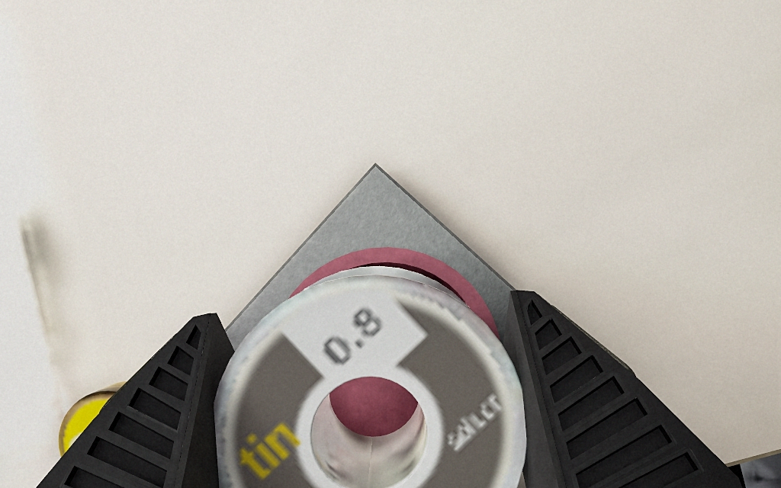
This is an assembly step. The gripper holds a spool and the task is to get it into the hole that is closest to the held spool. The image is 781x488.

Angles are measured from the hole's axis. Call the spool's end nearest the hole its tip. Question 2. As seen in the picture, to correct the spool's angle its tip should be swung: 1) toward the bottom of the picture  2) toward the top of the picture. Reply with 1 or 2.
1
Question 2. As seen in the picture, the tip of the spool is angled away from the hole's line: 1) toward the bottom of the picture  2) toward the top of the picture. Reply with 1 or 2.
2
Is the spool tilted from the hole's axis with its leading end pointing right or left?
left
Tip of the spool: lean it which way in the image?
Right
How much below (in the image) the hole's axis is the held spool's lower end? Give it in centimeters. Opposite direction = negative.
0.00
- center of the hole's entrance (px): [383, 365]
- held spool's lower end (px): [374, 390]
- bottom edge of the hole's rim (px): [383, 471]
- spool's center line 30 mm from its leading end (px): [372, 434]
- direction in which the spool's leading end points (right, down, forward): [-0.01, -0.01, 1.00]
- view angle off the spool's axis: 14.7 degrees
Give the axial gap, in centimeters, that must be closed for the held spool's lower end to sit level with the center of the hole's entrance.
Hard to tell when looking along the axis: probably 1.80 to 3.60 cm. A side view would settle it.
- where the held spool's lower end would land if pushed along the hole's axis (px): [382, 365]
